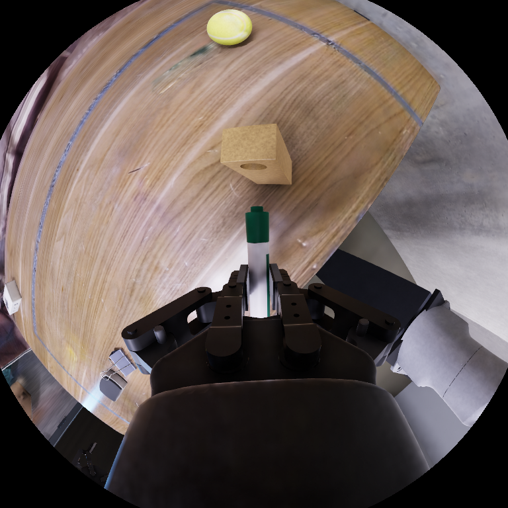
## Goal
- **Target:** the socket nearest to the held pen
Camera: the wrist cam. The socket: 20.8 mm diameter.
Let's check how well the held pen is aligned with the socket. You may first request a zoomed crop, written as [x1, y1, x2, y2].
[170, 160, 330, 320]
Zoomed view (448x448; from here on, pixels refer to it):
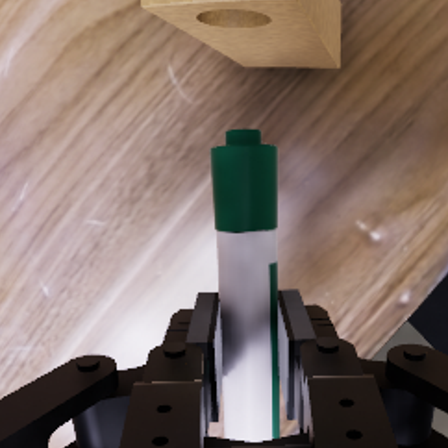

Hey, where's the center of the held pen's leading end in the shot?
(243, 130)

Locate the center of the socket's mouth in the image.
(233, 19)

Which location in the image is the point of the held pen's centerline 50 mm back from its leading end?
(249, 310)

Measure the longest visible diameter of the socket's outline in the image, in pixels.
76 px

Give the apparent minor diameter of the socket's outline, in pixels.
19 px

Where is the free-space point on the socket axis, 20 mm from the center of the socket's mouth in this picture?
(231, 89)

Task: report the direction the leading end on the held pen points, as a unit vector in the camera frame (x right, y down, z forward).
[-0.03, -0.99, -0.13]

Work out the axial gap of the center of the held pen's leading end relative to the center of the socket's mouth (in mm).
31 mm

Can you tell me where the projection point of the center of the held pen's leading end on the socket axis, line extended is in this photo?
(229, 130)

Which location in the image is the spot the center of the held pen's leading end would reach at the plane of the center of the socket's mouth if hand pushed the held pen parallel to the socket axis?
(247, 19)

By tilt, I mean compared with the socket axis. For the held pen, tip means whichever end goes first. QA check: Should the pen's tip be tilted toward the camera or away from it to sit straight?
The tip should be tilted 4° toward the camera.

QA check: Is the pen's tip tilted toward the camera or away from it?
The tip is tilted 4° away from the camera.

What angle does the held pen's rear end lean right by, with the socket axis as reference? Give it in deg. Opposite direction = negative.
4

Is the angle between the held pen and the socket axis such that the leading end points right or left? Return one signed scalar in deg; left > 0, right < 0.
4

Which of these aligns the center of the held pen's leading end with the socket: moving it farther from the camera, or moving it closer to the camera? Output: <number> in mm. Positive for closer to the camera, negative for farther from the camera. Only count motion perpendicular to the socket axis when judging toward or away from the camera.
0

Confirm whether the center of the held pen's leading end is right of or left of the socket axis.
right

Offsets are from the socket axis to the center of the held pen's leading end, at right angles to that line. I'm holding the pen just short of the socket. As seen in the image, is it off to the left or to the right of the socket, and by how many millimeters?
To the right, 4 mm
